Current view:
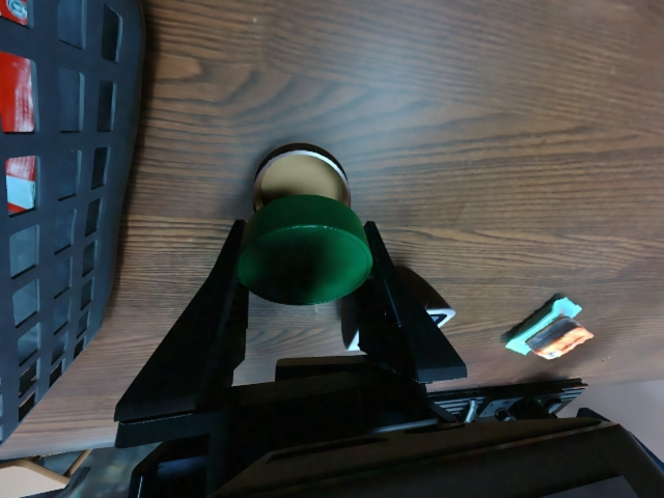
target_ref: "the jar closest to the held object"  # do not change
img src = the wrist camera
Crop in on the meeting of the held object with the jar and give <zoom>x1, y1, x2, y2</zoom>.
<zoom>160, 110, 440, 390</zoom>
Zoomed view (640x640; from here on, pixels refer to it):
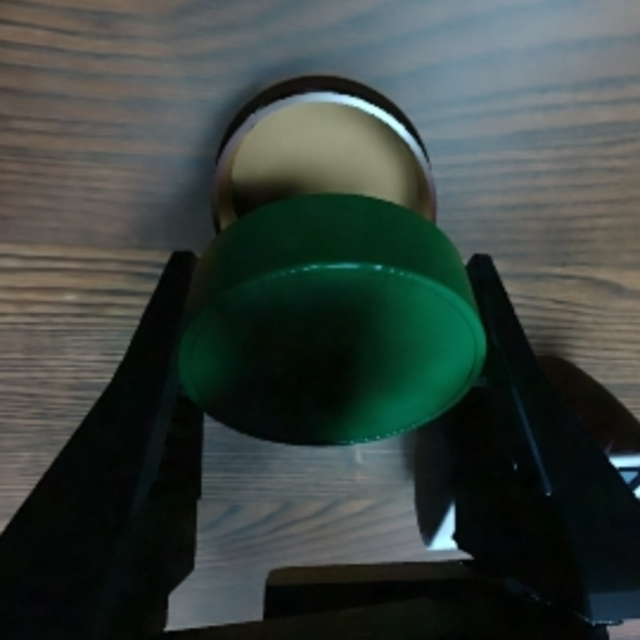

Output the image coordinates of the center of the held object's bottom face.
[335, 309]

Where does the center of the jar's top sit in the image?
[328, 216]

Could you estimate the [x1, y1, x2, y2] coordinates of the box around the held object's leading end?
[190, 193, 467, 385]

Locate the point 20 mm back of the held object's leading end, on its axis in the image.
[339, 375]

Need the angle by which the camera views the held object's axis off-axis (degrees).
47°

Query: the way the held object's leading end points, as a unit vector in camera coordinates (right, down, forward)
[-0.12, -0.74, 0.66]

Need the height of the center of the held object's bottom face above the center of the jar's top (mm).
17.9 mm

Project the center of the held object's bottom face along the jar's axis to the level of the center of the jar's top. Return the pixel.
[333, 280]

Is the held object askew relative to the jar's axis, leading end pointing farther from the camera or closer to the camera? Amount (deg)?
closer, 20°

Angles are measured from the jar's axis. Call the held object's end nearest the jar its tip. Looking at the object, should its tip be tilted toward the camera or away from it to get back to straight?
away

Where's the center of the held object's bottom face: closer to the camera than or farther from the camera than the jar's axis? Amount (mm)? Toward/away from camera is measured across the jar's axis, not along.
farther, 18.6 mm

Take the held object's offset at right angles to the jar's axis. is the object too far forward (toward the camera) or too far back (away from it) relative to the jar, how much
too far back, 18.6 mm

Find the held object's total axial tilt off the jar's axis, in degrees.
20°
